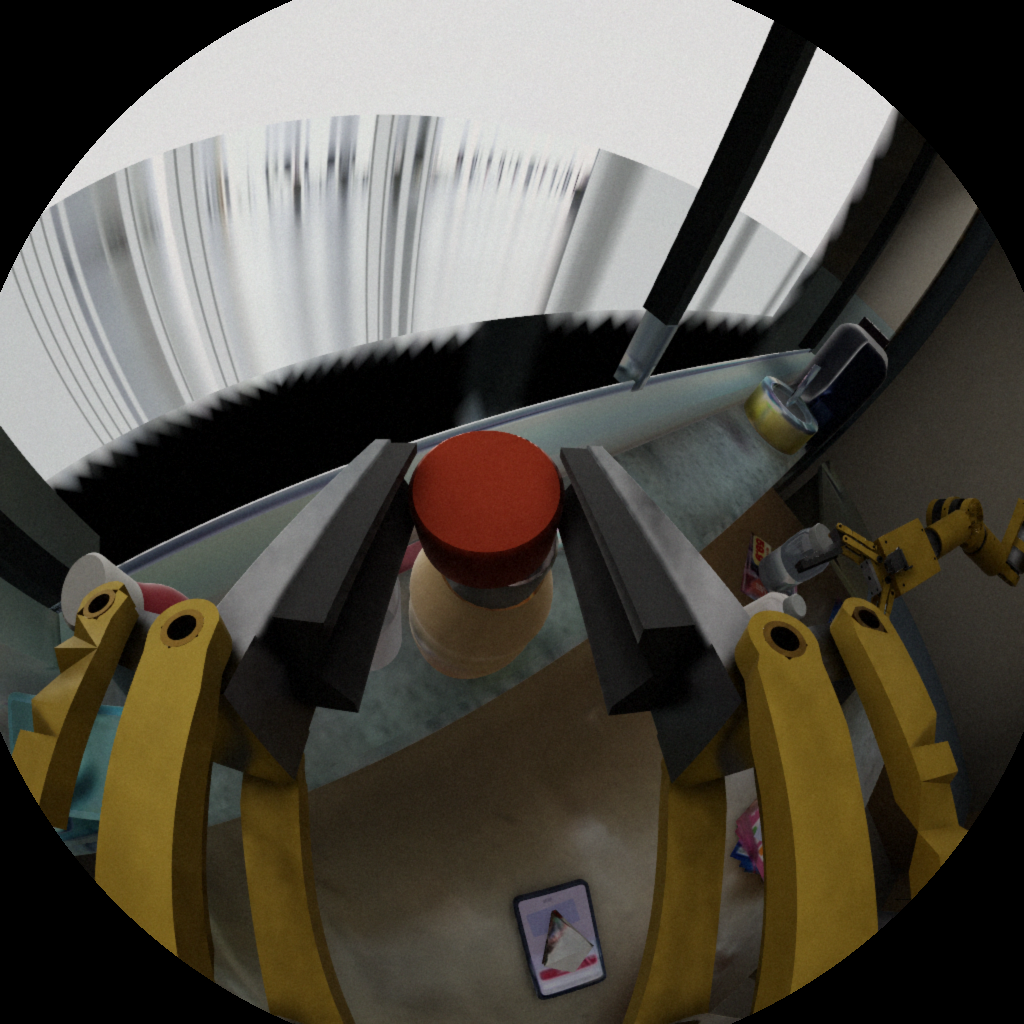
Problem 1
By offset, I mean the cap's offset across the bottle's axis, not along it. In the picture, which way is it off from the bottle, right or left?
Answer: left

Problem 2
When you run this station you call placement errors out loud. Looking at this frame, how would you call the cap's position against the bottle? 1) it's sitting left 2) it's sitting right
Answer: 1

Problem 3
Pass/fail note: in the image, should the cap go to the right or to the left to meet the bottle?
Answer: To the right

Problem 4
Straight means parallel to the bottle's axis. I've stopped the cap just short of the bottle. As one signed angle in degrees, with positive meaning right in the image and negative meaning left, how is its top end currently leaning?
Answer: -9°

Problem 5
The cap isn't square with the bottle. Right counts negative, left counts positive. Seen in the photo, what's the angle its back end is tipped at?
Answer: 9°

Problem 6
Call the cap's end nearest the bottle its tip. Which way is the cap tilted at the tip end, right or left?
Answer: Right

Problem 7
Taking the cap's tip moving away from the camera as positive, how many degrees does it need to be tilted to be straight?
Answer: -4°
